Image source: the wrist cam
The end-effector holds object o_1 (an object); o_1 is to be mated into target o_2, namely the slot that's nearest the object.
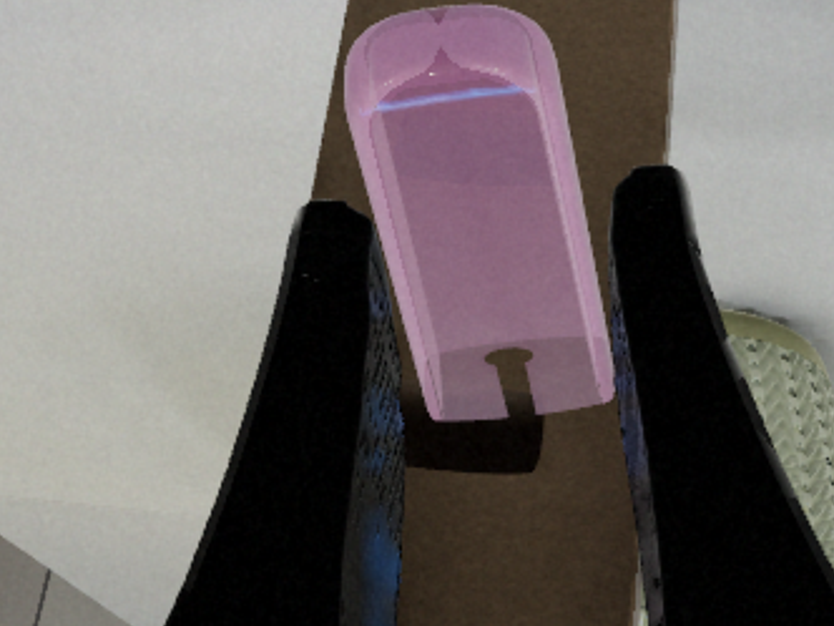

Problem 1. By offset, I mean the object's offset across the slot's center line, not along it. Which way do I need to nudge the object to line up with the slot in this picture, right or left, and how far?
Left, 8.5 mm
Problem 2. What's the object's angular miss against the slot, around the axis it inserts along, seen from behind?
11.6 degrees counterclockwise
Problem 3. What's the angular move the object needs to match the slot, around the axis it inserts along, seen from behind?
11.6 degrees clockwise
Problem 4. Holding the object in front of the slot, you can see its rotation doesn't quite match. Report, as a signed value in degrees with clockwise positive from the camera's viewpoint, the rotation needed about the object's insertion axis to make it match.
+11.6 degrees
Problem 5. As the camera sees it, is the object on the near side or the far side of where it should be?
the near side
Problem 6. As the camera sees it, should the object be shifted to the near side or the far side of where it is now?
the far side
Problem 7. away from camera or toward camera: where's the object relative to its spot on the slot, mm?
toward camera, 2.8 mm
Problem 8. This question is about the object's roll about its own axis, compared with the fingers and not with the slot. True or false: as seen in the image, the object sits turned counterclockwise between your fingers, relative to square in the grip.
True
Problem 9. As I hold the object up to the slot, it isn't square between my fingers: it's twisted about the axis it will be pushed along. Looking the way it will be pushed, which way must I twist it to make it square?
Clockwise
